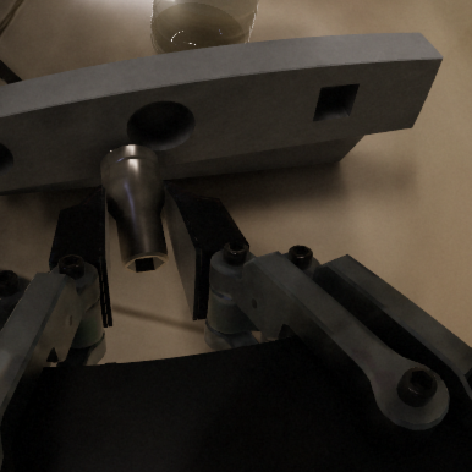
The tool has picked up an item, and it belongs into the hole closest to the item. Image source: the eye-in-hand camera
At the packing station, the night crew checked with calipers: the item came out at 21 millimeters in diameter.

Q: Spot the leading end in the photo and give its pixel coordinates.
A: (128, 160)
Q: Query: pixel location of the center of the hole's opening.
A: (161, 127)
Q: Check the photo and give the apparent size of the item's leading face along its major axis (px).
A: 55
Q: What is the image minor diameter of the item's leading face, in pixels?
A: 34
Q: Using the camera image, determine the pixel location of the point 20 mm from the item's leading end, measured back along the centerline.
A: (136, 205)
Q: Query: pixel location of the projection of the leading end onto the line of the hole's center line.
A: (161, 129)
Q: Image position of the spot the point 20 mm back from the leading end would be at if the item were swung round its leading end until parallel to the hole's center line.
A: (132, 205)
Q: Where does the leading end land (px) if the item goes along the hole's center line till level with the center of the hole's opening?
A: (128, 157)
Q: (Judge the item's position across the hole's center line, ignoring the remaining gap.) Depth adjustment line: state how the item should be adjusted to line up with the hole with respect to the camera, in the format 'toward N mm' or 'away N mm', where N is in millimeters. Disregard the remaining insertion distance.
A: toward 13.4 mm
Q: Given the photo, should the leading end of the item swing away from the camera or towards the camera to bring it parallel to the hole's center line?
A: away
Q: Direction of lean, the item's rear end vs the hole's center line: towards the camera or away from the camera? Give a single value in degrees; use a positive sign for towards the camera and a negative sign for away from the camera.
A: -2
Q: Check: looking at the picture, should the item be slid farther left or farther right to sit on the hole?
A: Farther right
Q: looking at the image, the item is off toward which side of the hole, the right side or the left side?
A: the left side
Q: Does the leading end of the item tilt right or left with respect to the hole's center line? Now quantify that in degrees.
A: 3 degrees left
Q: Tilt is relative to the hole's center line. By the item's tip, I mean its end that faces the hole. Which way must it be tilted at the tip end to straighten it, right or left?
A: right
